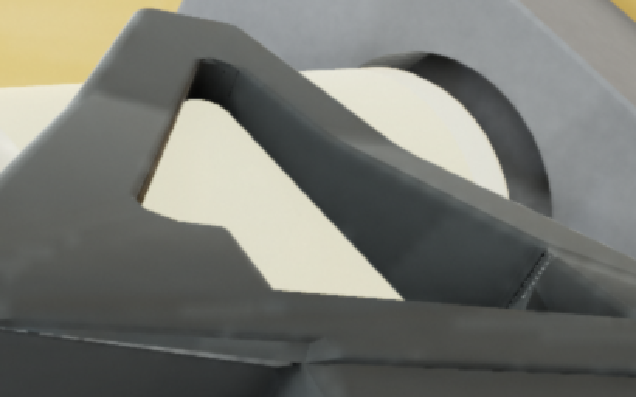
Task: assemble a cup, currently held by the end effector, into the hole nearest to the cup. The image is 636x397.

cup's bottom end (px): (396, 206)
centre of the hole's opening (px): (416, 199)
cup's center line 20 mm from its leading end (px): (315, 230)
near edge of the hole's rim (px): (542, 160)
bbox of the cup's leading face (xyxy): [297, 69, 515, 341]
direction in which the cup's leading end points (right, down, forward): [0.67, -0.13, 0.73]
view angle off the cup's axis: 40.7 degrees
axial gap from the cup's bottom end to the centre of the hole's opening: 2.2 mm
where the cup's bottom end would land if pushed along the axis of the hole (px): (404, 204)

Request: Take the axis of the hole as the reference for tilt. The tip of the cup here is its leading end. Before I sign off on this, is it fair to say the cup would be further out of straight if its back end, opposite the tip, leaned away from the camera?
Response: Yes

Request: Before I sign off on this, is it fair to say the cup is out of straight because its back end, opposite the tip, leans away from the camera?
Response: Yes

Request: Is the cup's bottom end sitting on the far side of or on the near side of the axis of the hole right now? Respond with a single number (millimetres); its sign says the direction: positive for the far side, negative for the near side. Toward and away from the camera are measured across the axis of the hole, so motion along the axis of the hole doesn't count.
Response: +2.8

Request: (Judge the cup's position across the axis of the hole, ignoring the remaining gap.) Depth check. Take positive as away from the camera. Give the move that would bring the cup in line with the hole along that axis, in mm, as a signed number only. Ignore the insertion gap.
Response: -2.8
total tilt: 2.7 degrees
